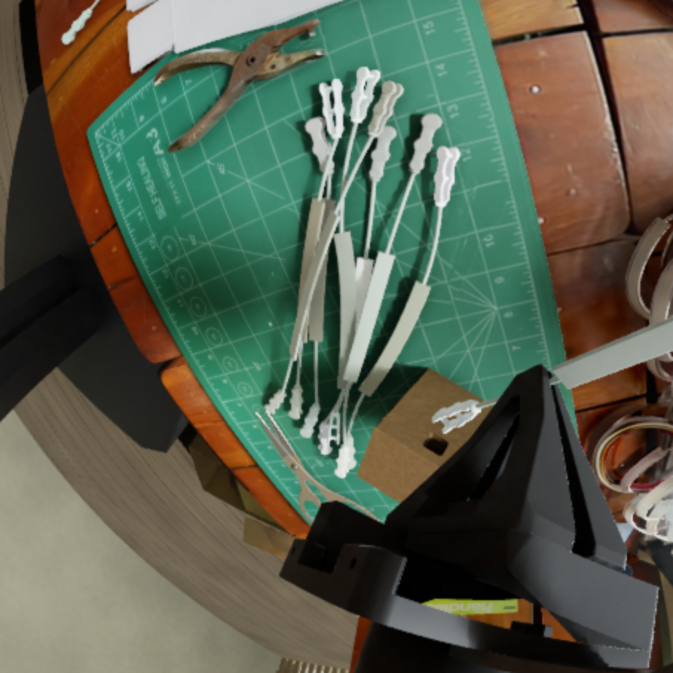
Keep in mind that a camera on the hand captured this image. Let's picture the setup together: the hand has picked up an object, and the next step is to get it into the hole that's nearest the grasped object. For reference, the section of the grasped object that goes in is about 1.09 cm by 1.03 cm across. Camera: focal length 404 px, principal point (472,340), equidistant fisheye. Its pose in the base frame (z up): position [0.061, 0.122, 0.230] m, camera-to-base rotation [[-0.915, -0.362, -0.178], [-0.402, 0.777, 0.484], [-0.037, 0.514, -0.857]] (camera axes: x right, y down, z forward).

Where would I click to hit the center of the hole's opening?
(435,444)
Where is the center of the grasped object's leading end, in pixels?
(440,422)
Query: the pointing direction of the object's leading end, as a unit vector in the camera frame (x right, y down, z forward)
[-0.56, 0.35, 0.75]
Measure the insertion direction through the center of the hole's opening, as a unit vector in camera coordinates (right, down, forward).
[-0.40, 0.78, 0.48]
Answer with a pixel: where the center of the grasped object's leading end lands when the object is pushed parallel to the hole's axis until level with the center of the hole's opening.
(425,450)
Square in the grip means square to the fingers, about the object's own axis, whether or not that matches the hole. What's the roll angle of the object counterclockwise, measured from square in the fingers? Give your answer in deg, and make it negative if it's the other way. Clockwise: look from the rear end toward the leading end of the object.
-18
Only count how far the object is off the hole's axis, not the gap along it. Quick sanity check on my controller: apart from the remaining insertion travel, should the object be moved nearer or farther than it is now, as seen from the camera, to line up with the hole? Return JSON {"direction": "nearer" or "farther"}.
{"direction": "farther"}
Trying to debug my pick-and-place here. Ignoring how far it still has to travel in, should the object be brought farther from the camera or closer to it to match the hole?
Farther
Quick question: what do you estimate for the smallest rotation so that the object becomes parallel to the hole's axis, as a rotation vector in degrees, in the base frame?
[26, 0, 15]
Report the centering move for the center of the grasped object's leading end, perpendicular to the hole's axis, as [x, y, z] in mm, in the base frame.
[-5.5, 0.0, -7.5]
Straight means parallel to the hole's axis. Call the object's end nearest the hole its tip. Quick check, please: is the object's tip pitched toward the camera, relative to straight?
No
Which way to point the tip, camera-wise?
Toward the camera.
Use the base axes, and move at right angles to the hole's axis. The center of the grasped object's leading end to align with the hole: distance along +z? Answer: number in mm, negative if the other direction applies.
-7.5
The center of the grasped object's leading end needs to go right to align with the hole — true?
yes
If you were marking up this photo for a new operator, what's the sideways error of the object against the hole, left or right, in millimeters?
Left, 3.5 mm
